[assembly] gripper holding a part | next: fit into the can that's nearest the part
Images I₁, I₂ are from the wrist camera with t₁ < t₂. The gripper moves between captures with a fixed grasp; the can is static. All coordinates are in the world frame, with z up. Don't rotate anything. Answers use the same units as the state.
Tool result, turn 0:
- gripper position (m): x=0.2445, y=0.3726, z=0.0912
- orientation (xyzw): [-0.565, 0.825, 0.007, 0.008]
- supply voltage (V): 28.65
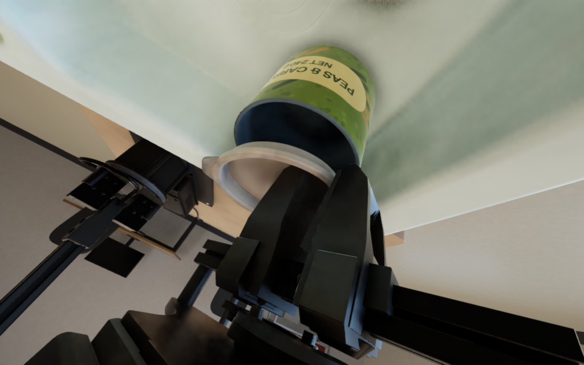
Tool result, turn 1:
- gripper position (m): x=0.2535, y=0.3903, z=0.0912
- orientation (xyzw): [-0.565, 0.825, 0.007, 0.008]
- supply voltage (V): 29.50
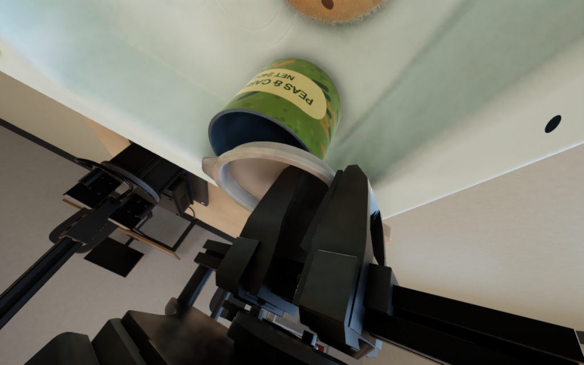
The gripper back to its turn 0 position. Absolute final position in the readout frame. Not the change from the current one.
x=0.2445, y=0.3726, z=0.0912
